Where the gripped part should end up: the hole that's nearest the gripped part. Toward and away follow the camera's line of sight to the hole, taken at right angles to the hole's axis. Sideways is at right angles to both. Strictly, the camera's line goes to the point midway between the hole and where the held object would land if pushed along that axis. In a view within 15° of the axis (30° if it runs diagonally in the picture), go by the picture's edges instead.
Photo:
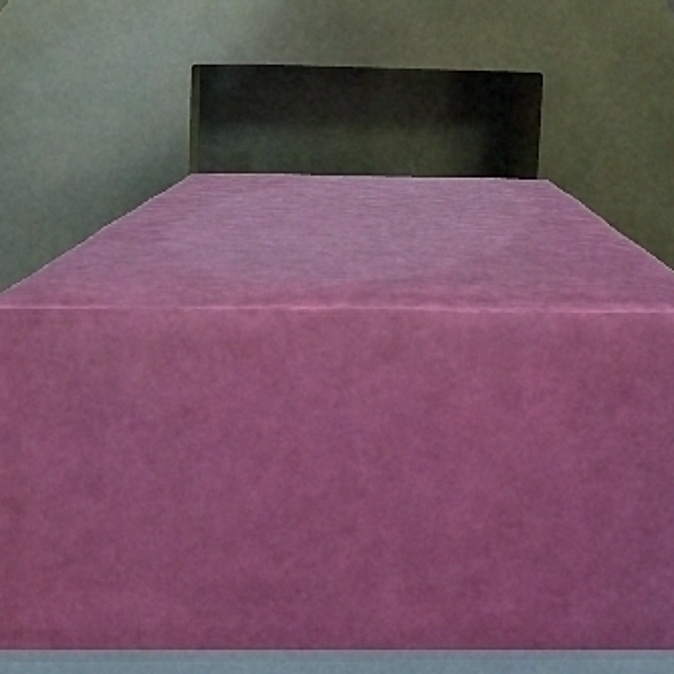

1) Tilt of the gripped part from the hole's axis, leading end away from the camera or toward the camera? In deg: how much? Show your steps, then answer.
Leading end at (365, 351)
50 mm back along its center line: (352, 590)
If it were straight, that would be at (442, 589)
The difference has a component of 35.7 px toward the camera
At about 9.86 px/mm, that's 35.7 / 9.86 = 3.6 mm
Its back end leans asin(3.6 / 50) = 4° that way, so its leading end points away from the camera
Answer: Away, 4°
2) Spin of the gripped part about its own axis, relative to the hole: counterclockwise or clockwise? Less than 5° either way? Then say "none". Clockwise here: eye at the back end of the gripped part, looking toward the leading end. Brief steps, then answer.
Across its leading end, its midline runs from (186, 349) to (541, 353)
Matched to the hole, that would run from (186, 348) to (541, 355)
So it's rolled about 0°
Answer: none
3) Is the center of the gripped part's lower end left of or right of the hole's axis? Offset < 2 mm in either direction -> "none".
Left
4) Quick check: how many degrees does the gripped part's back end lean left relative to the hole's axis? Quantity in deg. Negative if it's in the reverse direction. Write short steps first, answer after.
Leading end at (365, 351)
50 mm back along its center line: (352, 590)
If it were straight, that would be at (442, 589)
The difference has a component of 84.6 px left
At about 11.33 px/mm, that's 84.6 / 11.33 = 7.5 mm
Its back end leans asin(7.5 / 50) = 9° that way, so its leading end points right
Answer: 9
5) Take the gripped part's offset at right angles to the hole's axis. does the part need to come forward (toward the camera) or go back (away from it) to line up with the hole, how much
forward, 14.1 mm
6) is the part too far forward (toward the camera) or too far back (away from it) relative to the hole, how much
too far back, 14.1 mm
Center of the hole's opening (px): (369, 244)
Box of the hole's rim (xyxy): [182, 61, 543, 428]
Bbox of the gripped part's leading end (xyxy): [184, 170, 547, 524]
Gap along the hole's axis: 7.2 mm
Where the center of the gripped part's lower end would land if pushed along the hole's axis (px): (359, 333)
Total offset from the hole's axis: 16.0 mm
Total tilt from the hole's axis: 10°
